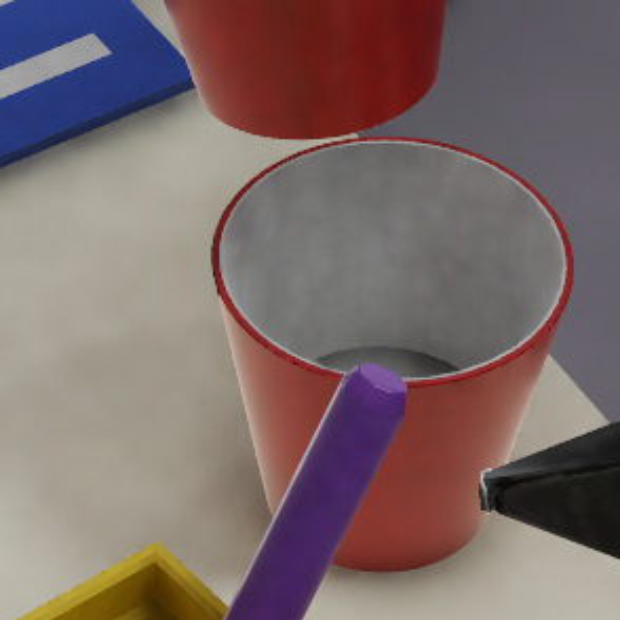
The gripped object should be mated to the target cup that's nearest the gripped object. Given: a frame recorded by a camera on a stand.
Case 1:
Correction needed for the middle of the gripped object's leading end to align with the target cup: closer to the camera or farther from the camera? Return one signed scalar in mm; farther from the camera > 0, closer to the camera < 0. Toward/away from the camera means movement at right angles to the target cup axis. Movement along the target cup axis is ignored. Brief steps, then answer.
Leading end at (318, 74), target cup at (392, 257)
Gap along the axis ≈ 33.1 mm
Pushed straight in, it lands at (310, 240)
Its miss has a component of 12.9 px farther from the camera
Scale that way ≈ 4.64 px/mm
Offset = 12.9 / 4.64 = 2.8 mm
Final answer: -2.8
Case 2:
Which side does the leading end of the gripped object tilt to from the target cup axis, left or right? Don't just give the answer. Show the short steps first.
Leading end at (318, 74)
10 mm back along its center line: (311, 15)
If it were straight, that would be at (320, 22)
The difference has a component of 9.7 px left
At about 6.99 px/mm, that's 9.7 / 6.99 = 1.4 mm
Its rear end leans asin(1.4 / 10) = 8° that way, so its leading end points right
Final answer: right
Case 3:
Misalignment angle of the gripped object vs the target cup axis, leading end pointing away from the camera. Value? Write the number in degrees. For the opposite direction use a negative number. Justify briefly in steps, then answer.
Leading end at (318, 74)
10 mm back along its center line: (311, 15)
If it were straight, that would be at (320, 22)
The difference has a component of 7.3 px farther from the camera
At about 4.62 px/mm, that's 7.3 / 4.62 = 1.6 mm
Its rear end leans asin(1.6 / 10) = 9° that way, so its leading end points closer to the camera
Final answer: -9
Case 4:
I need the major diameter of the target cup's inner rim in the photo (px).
338 px
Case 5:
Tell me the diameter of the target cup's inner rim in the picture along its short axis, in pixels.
233 px
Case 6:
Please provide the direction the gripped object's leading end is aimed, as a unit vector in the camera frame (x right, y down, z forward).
[0.11, 0.80, 0.60]
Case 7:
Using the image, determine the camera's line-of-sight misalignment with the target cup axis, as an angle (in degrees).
46 degrees
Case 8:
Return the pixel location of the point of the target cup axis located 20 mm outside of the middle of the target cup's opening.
(398, 158)
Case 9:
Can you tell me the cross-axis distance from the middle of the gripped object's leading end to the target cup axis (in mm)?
12.6 mm
